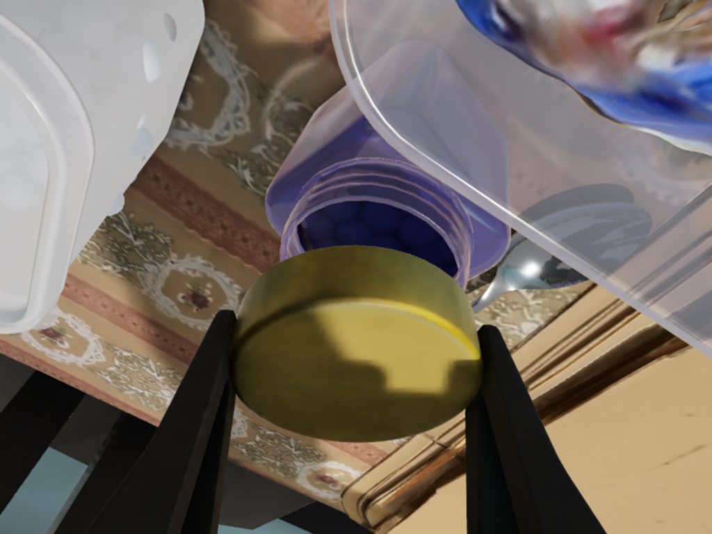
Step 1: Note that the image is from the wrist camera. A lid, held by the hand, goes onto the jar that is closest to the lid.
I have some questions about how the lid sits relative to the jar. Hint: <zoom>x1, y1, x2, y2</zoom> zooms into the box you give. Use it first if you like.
<zoom>150, 110, 510, 470</zoom>
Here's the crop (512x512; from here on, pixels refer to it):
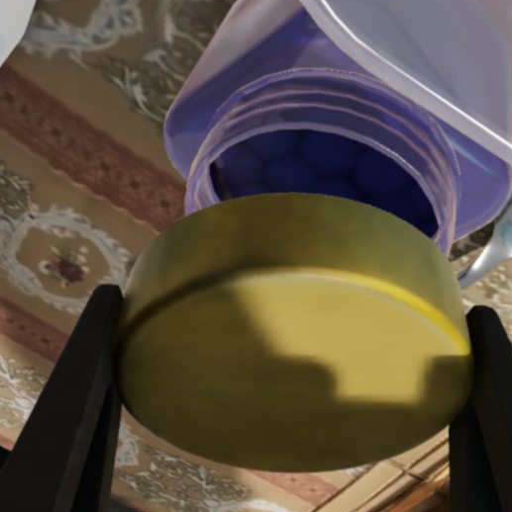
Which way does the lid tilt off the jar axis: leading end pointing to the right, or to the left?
Left
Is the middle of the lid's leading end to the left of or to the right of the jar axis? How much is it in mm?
Right, 0.4 mm
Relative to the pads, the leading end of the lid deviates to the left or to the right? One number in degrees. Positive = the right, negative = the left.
0
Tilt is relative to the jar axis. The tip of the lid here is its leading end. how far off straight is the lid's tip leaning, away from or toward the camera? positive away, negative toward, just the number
-2°
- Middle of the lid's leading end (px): (293, 313)
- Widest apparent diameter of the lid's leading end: 333 px
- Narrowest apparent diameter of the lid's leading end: 210 px
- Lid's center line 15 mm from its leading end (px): (291, 388)
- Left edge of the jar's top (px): (183, 199)
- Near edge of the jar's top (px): (342, 127)
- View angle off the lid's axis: 52 degrees
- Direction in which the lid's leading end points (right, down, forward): [0.02, -0.70, 0.71]
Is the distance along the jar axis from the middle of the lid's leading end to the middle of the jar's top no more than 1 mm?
No
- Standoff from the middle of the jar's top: 20.8 mm
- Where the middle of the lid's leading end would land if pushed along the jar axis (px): (315, 234)
